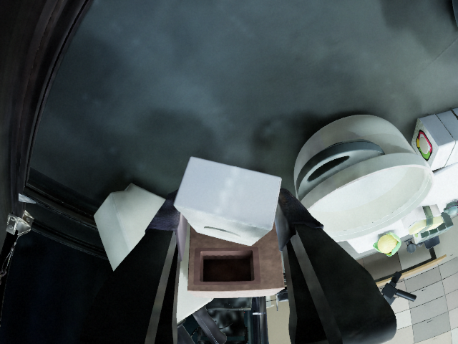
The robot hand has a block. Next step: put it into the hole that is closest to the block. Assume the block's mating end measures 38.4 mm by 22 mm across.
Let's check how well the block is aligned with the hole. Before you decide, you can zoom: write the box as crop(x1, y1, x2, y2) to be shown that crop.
crop(110, 104, 350, 344)
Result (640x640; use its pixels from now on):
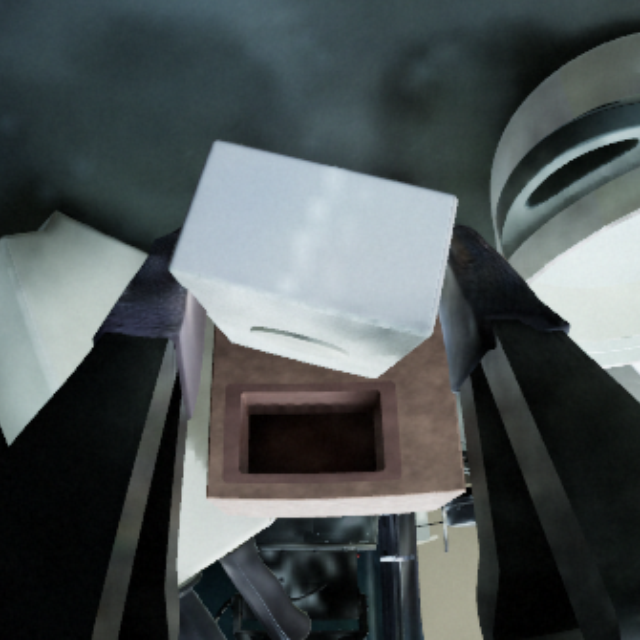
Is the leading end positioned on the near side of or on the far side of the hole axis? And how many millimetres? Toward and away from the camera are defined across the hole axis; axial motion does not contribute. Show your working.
Leading end at (313, 320), hole at (311, 432)
Gap along the axis ≈ 31.8 mm
Pushed straight in, it lands at (313, 363)
Its miss has a component of 68.9 px to the far side
Scale that way ≈ 3.19 px/mm
Offset = 68.9 / 3.19 = 21.6 mm
Answer: 21.6 mm to the far side
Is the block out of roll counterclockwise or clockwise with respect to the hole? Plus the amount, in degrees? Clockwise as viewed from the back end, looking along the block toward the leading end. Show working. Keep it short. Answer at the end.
Across its leading end, its midline runs from (241, 301) to (386, 338)
Matched to the hole, that would run from (238, 321) to (388, 318)
So it's rolled about 15° clockwise
Answer: 15° clockwise
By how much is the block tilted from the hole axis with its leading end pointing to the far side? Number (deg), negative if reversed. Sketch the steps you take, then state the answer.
If it were straight, the block would be seen about 24° from end-on
It's seen about 10° from end-on
Its back end leans 24 - 10 = 14° to the near side, so its leading end points to the far side
Answer: 14
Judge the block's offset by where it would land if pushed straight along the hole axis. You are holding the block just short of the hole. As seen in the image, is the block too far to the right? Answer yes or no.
Yes
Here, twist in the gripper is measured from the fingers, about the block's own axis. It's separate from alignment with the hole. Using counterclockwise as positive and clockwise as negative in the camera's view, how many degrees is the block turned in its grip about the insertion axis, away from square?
-15°
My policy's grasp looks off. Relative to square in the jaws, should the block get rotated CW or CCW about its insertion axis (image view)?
CCW
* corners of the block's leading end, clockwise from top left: (253, 262), (396, 297), (377, 379), (229, 342)
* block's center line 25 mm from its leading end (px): (314, 300)
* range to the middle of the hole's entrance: 17.8 cm
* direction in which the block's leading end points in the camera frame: [-0.01, 0.39, 0.92]
